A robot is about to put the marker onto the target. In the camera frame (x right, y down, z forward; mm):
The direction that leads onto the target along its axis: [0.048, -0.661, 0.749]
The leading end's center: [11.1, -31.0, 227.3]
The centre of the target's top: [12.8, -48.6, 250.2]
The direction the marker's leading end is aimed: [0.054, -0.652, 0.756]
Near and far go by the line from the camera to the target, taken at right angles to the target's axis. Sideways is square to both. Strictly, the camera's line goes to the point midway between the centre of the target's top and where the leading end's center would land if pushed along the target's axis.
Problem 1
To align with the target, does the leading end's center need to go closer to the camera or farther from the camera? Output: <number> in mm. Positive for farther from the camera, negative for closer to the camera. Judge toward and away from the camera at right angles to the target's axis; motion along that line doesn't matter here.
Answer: 1.9

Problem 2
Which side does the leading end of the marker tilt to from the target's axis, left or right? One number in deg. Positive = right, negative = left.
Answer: 0.3

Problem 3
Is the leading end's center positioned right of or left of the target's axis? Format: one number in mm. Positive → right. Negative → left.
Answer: -0.3

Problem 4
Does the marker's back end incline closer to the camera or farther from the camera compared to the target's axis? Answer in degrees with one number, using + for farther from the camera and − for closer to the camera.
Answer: -0.7
